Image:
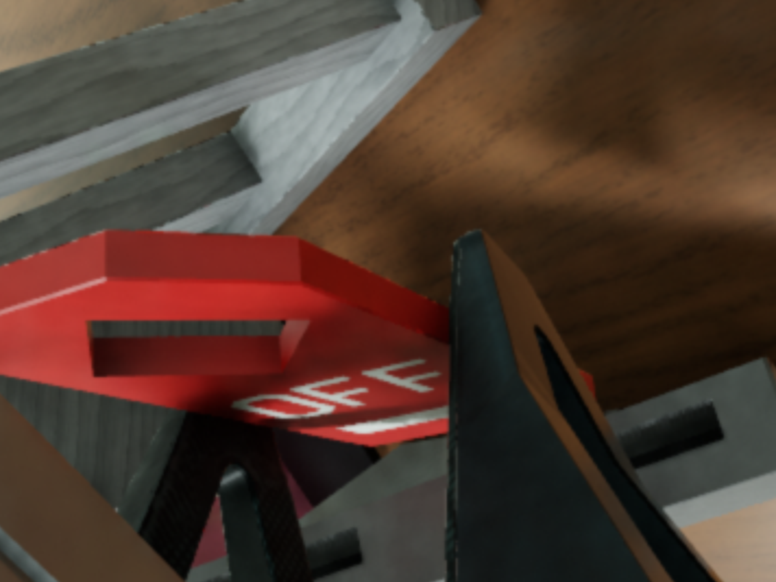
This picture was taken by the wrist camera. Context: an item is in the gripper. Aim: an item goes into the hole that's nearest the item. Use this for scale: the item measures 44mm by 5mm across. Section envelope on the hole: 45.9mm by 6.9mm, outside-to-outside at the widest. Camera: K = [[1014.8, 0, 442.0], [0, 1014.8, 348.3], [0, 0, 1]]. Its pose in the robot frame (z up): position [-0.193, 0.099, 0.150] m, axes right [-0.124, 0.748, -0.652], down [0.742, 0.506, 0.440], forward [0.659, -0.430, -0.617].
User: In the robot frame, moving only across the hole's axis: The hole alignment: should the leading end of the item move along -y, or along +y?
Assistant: +y

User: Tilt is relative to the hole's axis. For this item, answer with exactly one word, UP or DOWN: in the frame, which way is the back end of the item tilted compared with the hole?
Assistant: DOWN

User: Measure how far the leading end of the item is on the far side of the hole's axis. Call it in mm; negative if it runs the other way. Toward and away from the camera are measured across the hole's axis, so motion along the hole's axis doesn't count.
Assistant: +21.3

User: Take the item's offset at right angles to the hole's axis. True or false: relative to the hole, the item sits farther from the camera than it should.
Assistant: True

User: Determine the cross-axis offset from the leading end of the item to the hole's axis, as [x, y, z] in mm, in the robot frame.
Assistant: [-3.9, 21.0, -0.7]

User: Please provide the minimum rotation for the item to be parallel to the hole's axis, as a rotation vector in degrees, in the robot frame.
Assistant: [1, -3, 1]

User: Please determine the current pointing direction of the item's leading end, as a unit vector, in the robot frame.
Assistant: [0.65, 0.08, -0.76]

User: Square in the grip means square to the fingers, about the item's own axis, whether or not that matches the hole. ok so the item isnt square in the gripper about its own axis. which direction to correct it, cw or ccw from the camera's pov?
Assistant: ccw

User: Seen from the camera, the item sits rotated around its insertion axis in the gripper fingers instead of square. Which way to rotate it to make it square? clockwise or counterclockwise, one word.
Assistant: counterclockwise

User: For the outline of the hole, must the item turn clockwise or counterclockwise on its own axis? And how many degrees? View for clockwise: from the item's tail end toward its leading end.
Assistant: 10 degrees counterclockwise

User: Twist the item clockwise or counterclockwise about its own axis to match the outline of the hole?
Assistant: Counterclockwise
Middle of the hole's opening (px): (585, 464)
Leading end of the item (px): (476, 412)
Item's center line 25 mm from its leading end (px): (404, 391)
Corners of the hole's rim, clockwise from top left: (461, 488), (710, 398), (725, 438), (470, 526)
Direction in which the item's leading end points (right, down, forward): [0.47, 0.19, 0.86]
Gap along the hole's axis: 2.7 mm
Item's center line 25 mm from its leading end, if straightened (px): (405, 382)
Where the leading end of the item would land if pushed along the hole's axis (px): (483, 415)
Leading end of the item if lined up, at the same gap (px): (580, 462)
